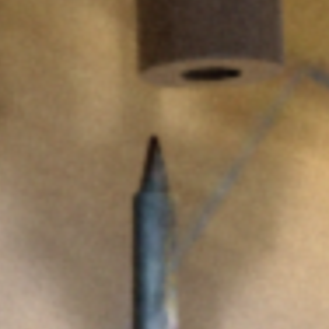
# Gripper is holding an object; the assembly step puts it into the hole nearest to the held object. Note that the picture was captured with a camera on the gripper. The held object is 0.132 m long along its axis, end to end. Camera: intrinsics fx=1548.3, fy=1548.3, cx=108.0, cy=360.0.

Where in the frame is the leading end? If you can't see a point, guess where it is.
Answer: (153, 135)
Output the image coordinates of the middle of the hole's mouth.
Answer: (211, 74)
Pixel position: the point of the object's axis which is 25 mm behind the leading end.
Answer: (160, 304)
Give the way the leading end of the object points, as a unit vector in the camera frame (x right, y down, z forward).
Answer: [-0.04, -1.00, 0.03]
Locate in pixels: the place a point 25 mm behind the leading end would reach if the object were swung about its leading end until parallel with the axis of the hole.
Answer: (159, 304)
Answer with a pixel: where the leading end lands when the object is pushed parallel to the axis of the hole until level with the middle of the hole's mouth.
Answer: (151, 77)
